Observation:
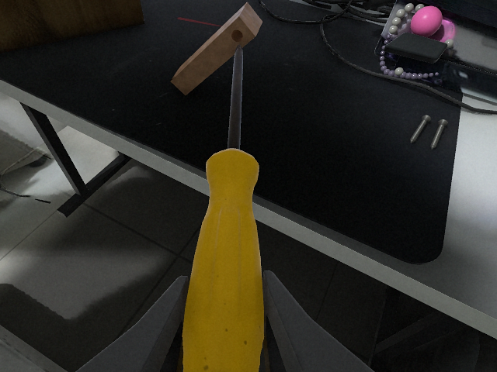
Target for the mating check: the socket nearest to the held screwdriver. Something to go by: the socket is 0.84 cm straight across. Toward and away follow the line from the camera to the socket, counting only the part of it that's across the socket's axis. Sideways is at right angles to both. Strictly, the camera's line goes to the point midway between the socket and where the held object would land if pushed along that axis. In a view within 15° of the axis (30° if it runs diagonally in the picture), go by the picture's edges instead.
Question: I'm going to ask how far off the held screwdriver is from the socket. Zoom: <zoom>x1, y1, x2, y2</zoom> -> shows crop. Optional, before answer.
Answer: <zoom>200, 0, 300, 100</zoom>
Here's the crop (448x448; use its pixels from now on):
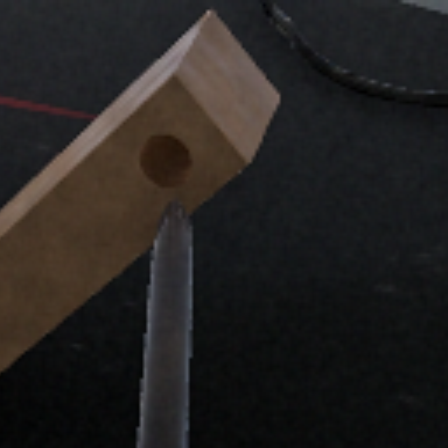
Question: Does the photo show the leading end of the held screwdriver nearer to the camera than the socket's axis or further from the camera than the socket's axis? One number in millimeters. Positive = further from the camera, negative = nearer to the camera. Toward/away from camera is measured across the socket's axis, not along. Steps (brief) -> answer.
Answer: Leading end at (175, 201), socket at (165, 161)
Gap along the axis ≈ 5.4 mm
Pushed straight in, it lands at (184, 185)
Its miss has a component of 10.1 px further from the camera
Scale that way ≈ 6.01 px/mm
Offset = 10.1 / 6.01 = 1.7 mm
Final answer: 1.7
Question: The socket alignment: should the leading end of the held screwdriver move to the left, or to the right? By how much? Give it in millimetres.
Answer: 4.2 mm left
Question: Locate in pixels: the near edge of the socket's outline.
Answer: (177, 138)
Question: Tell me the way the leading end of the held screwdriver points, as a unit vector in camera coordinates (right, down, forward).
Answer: [0.01, -0.79, 0.61]
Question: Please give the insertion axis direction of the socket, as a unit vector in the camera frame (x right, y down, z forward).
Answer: [0.22, -0.75, 0.62]
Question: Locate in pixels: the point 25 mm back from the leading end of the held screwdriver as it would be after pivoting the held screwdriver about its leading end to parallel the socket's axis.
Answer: (133, 283)
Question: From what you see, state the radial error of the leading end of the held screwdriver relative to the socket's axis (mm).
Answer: 4.5
